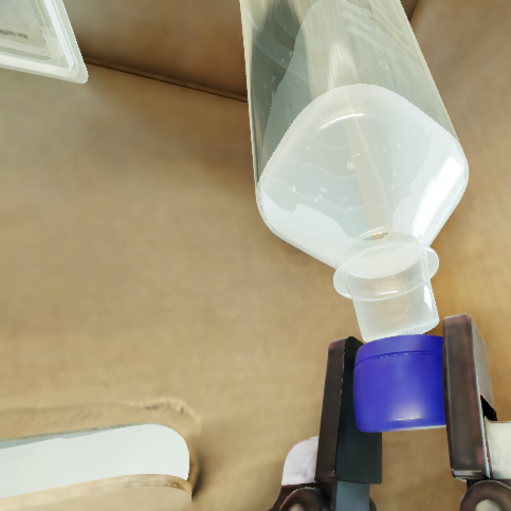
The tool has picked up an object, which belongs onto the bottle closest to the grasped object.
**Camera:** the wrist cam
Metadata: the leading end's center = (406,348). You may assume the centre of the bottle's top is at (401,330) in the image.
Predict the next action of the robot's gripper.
Tilt the object's back end 9.9° right, pivoting on its leading end. Shift the object 2 mm to the near side. Then push it straight on.
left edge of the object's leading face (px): (356,352)
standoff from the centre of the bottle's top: 5 mm
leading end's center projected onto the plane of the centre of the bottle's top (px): (402,331)
